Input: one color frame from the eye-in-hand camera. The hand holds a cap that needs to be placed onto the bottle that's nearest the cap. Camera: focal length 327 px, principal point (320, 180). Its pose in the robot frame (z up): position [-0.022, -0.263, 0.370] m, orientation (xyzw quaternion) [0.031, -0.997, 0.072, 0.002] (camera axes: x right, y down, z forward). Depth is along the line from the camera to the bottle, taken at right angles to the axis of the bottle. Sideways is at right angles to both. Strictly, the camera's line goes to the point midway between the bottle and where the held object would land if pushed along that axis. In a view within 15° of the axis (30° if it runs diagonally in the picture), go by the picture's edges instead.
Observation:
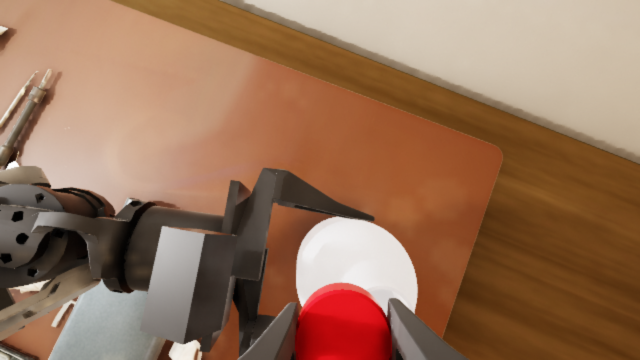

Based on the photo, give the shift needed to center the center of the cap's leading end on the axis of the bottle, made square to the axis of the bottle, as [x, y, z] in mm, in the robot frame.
[-15.3, -2.0, 0.0]
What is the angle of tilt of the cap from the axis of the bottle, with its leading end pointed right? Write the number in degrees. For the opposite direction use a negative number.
2
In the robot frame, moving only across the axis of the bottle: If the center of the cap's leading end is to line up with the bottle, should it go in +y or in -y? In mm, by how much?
2.0 mm -y
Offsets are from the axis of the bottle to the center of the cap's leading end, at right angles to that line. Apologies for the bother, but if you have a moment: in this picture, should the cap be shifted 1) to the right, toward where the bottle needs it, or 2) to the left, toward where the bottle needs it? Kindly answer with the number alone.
1
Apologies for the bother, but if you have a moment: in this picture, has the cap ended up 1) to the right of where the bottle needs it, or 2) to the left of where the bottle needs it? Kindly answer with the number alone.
2
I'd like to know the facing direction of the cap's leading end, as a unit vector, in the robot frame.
[-0.04, 0.03, -1.00]
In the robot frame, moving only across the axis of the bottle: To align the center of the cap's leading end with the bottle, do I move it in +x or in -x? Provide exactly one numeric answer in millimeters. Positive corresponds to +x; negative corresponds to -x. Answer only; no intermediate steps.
-15.3
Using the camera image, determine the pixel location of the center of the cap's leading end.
(341, 328)
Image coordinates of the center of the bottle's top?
(382, 320)
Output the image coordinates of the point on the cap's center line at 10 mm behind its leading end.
(342, 337)
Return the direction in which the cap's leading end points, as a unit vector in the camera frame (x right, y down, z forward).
[0.03, 0.17, 0.98]
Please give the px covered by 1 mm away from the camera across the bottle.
2.9
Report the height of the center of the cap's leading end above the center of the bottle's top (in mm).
6.0
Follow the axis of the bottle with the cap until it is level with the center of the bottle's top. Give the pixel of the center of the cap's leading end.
(340, 323)
